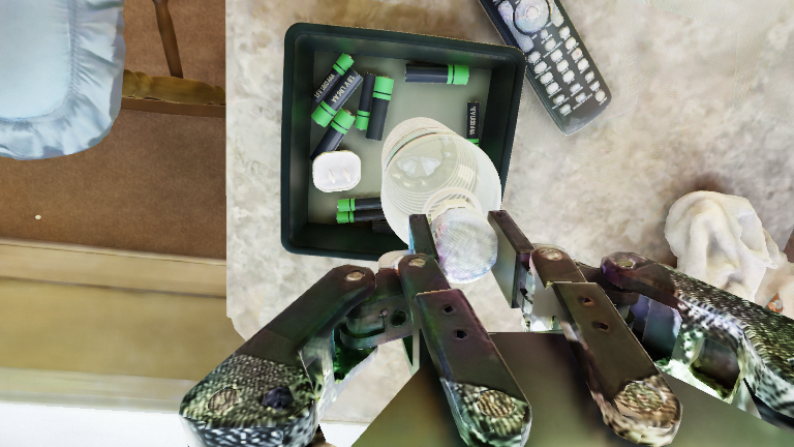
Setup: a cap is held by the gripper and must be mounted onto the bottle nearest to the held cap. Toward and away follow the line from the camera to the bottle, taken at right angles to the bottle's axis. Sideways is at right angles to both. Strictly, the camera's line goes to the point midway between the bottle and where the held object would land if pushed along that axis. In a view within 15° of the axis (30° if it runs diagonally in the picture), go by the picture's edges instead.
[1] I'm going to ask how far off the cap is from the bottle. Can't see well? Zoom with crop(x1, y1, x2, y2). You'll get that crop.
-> crop(390, 170, 530, 310)
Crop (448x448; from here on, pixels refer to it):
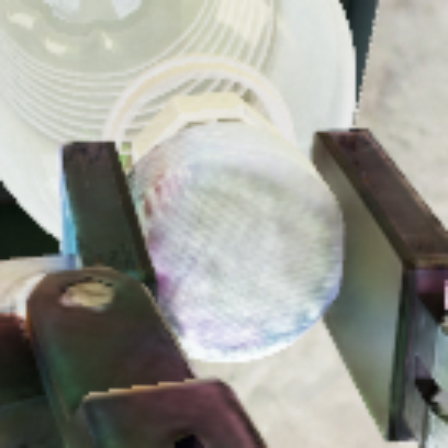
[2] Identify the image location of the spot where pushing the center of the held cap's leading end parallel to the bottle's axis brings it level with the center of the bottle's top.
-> (192, 174)
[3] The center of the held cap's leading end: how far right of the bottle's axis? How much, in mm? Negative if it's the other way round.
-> -2.3
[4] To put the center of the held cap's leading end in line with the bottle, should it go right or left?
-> right
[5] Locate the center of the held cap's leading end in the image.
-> (218, 227)
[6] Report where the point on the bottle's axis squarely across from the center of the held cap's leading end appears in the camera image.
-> (243, 234)
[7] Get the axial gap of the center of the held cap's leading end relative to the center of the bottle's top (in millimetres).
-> 20.0
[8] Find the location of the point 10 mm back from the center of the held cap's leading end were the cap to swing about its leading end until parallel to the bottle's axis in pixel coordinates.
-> (233, 259)
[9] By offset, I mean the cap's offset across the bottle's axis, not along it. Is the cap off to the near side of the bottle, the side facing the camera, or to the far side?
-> near
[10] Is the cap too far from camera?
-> No
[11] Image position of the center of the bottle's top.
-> (214, 181)
